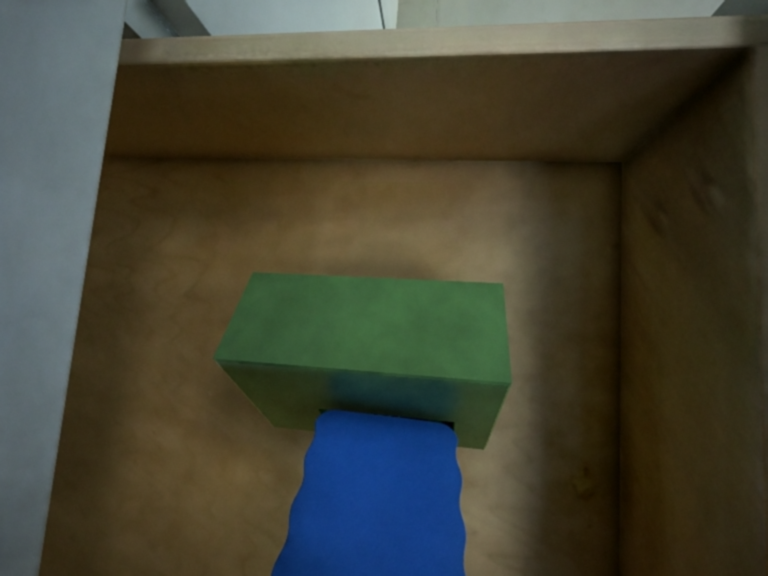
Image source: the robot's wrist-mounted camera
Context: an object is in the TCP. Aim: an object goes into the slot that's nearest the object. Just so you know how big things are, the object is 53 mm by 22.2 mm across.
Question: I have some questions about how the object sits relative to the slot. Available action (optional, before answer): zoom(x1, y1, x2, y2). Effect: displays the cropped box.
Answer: zoom(240, 266, 550, 576)
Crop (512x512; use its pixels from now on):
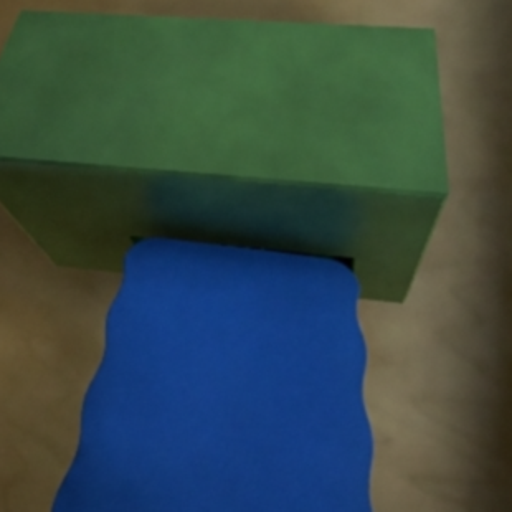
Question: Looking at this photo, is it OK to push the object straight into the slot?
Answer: Not yet. Tilt the object's back end 18° further from the camera, pivoting on its leading end. Roll it 7° anticlockwise, as seen from its back end. Move the object 5.6 mm further from the camera. Then guide it straight in.
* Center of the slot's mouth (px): [244, 264]
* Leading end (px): [242, 275]
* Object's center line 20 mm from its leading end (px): [233, 358]
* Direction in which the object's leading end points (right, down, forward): [0.10, -0.55, 0.83]
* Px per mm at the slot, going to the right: 4.0
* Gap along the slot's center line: 4.6 mm
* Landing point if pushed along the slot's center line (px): [244, 256]
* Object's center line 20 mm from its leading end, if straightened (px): [230, 369]
